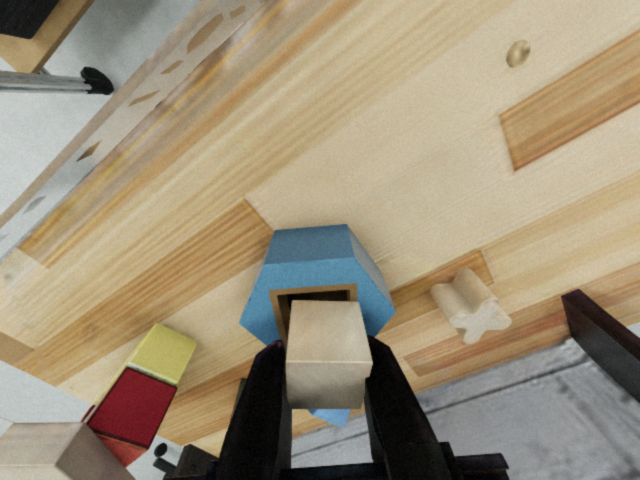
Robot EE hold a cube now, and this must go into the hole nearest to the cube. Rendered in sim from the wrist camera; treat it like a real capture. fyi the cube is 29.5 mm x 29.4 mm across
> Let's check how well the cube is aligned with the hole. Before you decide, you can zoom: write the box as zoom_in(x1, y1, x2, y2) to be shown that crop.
zoom_in(230, 220, 400, 390)
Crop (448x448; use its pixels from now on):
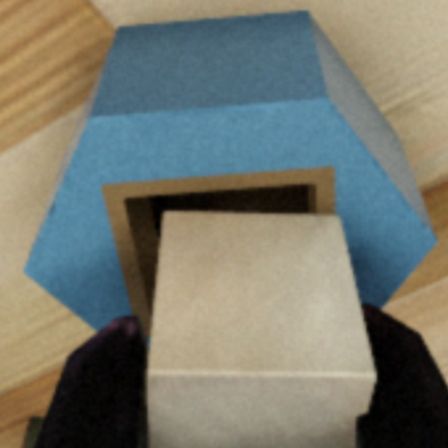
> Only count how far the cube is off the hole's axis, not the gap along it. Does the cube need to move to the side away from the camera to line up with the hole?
No
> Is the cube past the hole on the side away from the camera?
Yes
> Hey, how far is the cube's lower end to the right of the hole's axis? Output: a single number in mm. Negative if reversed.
3
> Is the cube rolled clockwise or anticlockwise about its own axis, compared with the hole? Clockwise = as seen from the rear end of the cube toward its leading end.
Clockwise
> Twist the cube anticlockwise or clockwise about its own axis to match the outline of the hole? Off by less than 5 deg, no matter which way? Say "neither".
Anticlockwise
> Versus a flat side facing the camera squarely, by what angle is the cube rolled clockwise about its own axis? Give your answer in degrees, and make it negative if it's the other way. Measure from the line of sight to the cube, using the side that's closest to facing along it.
6
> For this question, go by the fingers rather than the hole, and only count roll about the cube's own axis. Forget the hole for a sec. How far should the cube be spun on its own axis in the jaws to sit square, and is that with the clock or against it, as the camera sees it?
8 degrees against the clock
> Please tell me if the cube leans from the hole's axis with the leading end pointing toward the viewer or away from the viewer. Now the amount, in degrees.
0 deg
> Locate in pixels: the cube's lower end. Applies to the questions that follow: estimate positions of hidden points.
(246, 273)
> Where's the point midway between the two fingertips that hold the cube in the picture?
(248, 349)
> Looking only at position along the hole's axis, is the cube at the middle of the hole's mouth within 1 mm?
Yes
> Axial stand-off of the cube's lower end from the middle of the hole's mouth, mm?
0 mm
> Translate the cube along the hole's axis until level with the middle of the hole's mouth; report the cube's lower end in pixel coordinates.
(246, 271)
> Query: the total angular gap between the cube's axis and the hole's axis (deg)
1
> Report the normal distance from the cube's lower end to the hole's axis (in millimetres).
4
